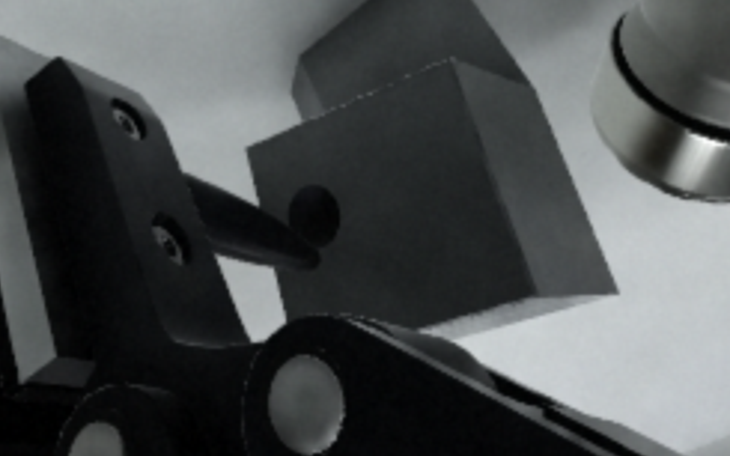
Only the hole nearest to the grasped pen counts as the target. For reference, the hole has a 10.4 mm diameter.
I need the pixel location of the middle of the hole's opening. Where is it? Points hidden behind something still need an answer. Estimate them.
(313, 216)

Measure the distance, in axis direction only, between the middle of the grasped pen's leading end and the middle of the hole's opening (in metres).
0.003

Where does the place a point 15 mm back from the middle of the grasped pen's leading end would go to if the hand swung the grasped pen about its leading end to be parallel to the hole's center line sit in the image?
(260, 258)

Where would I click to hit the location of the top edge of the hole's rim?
(313, 184)

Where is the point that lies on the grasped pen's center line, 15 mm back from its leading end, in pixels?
(264, 239)

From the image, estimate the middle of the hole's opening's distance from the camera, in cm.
17.2 cm

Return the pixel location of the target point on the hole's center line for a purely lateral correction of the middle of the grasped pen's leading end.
(302, 215)

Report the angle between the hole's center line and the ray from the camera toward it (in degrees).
32

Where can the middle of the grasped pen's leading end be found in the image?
(312, 259)

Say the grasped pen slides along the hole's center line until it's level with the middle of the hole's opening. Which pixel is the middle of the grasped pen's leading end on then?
(324, 259)

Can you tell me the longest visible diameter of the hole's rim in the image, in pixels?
64

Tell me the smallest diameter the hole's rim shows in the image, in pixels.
52

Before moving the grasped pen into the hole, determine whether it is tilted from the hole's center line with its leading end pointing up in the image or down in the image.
Down

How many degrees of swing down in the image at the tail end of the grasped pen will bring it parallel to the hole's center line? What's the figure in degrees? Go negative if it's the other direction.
10

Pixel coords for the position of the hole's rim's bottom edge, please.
(313, 249)

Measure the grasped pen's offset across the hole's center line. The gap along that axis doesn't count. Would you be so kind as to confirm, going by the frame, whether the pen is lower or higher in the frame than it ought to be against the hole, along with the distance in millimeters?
Lower, 7 mm

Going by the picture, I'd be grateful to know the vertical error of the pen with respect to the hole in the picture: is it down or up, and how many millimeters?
Down, 7 mm

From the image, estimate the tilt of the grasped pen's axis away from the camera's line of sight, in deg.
31

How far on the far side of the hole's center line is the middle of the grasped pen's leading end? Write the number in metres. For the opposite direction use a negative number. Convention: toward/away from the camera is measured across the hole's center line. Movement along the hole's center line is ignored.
-0.002

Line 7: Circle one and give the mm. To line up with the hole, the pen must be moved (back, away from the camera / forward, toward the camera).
Back, away from the camera, 2 mm

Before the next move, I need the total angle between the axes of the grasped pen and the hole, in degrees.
11
